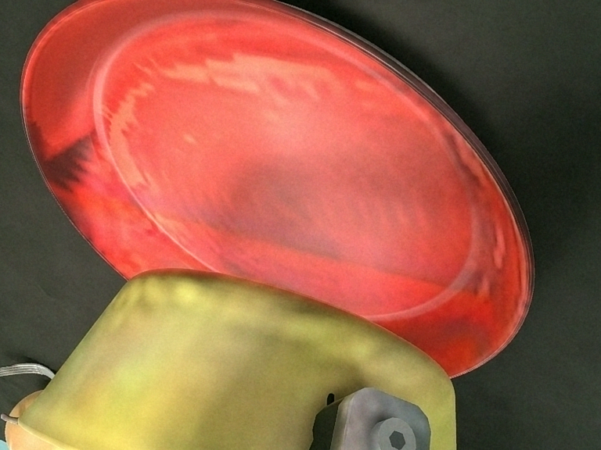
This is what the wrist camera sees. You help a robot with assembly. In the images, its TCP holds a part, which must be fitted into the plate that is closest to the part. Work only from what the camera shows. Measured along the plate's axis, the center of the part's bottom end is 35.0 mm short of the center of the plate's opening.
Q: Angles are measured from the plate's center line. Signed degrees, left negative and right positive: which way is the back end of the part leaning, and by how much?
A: +8°
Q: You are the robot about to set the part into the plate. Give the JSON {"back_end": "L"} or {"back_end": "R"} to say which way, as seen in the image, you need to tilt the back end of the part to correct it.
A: {"back_end": "L"}
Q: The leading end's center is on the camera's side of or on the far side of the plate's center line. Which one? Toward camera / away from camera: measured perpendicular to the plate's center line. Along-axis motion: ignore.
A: camera's side
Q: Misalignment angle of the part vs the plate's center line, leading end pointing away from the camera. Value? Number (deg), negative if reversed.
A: -15
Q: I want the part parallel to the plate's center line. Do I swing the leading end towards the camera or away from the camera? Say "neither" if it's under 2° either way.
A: away
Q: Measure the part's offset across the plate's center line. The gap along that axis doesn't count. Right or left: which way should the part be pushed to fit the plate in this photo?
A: It should be pushed to the left.
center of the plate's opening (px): (254, 238)
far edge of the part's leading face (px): (269, 343)
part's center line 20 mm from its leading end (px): (271, 391)
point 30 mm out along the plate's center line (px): (216, 304)
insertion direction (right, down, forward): [0.37, -0.71, 0.59]
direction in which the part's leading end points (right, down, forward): [0.31, -0.88, 0.35]
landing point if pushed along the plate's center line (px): (332, 240)
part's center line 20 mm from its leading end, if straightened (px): (265, 384)
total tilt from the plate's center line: 17°
